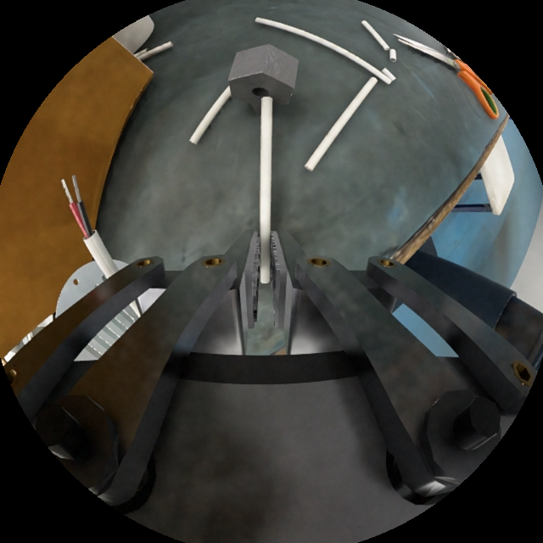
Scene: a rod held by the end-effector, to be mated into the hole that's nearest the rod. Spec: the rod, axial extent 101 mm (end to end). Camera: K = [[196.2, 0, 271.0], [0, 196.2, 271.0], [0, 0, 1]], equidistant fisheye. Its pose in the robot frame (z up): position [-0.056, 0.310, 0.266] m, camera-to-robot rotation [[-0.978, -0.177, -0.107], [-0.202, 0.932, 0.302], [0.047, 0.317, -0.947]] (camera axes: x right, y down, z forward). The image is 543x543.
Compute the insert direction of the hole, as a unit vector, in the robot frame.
[0.07, -1.00, 0.00]

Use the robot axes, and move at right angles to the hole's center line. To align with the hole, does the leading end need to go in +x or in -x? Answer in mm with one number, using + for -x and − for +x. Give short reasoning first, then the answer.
Move right ≈ -3.9 mm, along [-0.99, -0.07, -0.08]
Move away from the camera ≈ -2.7 mm, along [0.08, 0.01, -1.00]
x: -3.9 × -0.99 + -2.7 × 0.08 = 3.6 mm
Answer: -3.6

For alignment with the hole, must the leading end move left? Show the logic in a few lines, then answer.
Leading end at (267, 98), hole at (260, 92)
Gap along the axis ≈ 2.0 mm
Pushed straight in, it lands at (267, 95)
Its miss has a component of 8.0 px right
Scale that way ≈ 2.04 px/mm
Offset = 8.0 / 2.04 = 3.9 mm
Answer: yes

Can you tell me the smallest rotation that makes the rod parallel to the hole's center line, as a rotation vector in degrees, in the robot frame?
[7, 0, -7]

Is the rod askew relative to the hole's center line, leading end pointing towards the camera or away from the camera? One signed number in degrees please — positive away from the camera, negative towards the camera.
-7

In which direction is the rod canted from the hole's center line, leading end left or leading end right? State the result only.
left

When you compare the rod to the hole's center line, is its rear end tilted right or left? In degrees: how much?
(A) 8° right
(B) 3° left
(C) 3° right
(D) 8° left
A

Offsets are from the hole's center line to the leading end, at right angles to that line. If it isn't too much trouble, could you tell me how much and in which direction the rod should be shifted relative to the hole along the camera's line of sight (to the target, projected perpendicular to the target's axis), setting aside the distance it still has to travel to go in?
2.7 mm toward the camera

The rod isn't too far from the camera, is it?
Yes, it is.

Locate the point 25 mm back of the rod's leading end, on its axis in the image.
(266, 142)

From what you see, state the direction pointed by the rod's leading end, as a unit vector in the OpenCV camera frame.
[0.02, -0.90, -0.43]

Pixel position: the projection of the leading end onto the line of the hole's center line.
(259, 95)

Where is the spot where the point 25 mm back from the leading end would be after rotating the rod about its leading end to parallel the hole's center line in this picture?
(259, 140)
